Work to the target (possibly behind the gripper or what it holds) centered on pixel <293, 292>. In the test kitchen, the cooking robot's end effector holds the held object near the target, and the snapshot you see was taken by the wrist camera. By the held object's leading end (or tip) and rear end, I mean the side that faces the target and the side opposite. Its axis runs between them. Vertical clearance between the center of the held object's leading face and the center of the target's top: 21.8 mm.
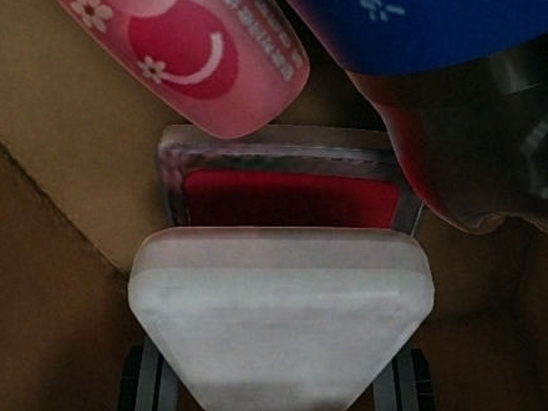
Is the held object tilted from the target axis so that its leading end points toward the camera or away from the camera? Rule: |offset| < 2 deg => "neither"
Toward
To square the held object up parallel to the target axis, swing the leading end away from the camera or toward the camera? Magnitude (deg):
6 deg away
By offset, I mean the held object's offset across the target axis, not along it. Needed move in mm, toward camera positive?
-12 mm
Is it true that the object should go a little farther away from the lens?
Yes
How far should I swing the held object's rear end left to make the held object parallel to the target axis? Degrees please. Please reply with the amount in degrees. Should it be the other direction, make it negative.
0
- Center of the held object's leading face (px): (276, 324)
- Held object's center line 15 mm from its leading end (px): (276, 367)
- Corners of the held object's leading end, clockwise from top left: (145, 220), (418, 225), (340, 372), (206, 370)
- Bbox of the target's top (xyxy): [150, 150, 454, 363]
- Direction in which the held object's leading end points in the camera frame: [0.01, -0.85, 0.52]
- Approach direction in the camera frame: [0.01, -0.79, 0.61]
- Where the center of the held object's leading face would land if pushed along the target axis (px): (276, 272)
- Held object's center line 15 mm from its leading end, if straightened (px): (276, 365)
